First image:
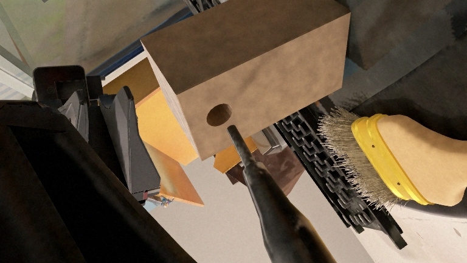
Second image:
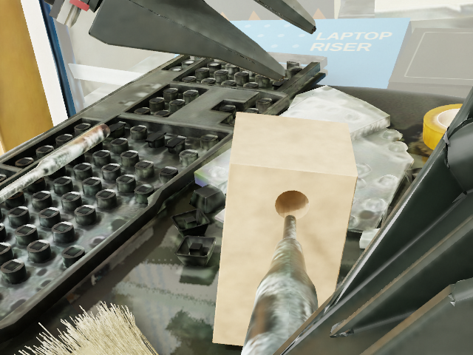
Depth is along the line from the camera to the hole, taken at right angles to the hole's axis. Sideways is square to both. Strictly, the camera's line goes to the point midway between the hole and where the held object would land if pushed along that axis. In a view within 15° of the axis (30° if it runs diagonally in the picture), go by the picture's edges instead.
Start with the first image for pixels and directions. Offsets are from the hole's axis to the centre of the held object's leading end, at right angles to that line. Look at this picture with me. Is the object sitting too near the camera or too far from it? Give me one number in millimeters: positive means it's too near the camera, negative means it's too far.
-0.9 mm
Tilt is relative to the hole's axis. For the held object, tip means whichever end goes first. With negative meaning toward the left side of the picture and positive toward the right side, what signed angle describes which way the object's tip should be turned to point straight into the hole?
-7°
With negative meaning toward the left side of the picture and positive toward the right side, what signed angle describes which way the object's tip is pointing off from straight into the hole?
+7°
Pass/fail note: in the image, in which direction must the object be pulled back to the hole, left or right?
Left
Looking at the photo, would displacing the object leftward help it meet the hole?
Yes
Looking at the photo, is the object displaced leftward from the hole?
No
